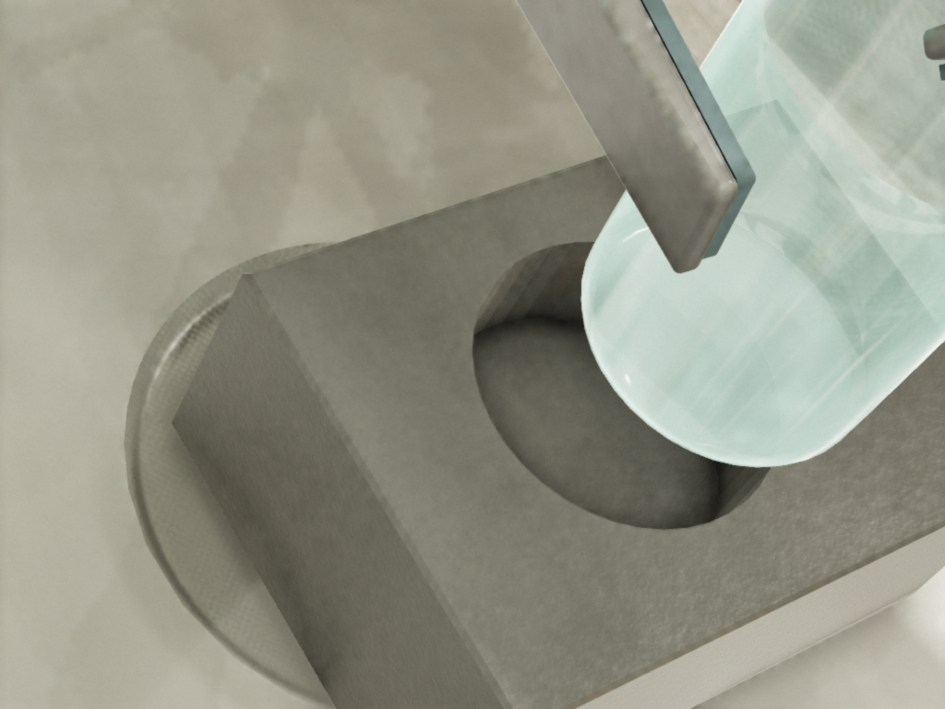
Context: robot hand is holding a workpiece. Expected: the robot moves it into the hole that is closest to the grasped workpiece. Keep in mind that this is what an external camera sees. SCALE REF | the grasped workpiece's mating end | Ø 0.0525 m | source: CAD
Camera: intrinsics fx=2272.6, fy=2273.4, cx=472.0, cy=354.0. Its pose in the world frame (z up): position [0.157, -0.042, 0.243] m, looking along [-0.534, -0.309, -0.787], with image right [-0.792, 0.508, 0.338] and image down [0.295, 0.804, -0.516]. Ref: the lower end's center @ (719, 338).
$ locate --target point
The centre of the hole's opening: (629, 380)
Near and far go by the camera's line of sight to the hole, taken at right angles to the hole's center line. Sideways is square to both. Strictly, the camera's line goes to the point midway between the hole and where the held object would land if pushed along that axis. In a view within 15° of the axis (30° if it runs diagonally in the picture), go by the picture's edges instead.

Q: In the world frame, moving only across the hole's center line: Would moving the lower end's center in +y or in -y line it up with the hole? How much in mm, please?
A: 0.5 mm -y
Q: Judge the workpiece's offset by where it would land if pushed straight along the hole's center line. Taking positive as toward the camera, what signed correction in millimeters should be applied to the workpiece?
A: +15.3 mm
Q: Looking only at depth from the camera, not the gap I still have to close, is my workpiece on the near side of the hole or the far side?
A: It's on the far side.
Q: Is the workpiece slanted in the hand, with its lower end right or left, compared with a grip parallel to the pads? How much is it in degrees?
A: 12.2° left
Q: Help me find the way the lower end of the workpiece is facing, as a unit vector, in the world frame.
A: [0.01, 0.01, -1.00]
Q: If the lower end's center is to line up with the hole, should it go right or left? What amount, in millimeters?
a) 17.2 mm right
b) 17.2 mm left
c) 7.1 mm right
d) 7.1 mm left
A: d
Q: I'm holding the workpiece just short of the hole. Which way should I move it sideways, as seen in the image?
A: Left.
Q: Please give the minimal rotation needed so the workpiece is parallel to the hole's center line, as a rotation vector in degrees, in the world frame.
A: [-1, 1, 0]
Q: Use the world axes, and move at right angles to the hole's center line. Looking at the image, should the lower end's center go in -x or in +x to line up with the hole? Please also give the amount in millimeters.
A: 16.9 mm +x
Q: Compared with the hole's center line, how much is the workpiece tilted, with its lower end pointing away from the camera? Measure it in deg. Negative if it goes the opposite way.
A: -0.9
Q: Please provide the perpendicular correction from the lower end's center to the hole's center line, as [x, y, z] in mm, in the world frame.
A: [16.9, -0.5, 0.0]
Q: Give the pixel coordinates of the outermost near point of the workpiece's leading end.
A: (647, 430)
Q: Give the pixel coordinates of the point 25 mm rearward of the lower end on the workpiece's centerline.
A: (788, 251)
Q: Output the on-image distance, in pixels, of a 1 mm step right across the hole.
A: 6.3
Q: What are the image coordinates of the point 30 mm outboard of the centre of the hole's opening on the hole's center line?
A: (707, 278)
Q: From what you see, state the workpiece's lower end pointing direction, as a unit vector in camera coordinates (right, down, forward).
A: [-0.34, 0.53, 0.78]
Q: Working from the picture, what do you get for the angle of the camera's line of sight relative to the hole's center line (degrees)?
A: 39.8
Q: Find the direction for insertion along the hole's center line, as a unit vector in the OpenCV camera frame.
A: [-0.34, 0.52, 0.79]
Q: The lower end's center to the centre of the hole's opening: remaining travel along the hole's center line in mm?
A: 4.3 mm
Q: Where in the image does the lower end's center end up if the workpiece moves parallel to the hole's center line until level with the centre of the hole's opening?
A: (708, 351)
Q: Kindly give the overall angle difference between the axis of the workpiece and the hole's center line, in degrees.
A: 1.0
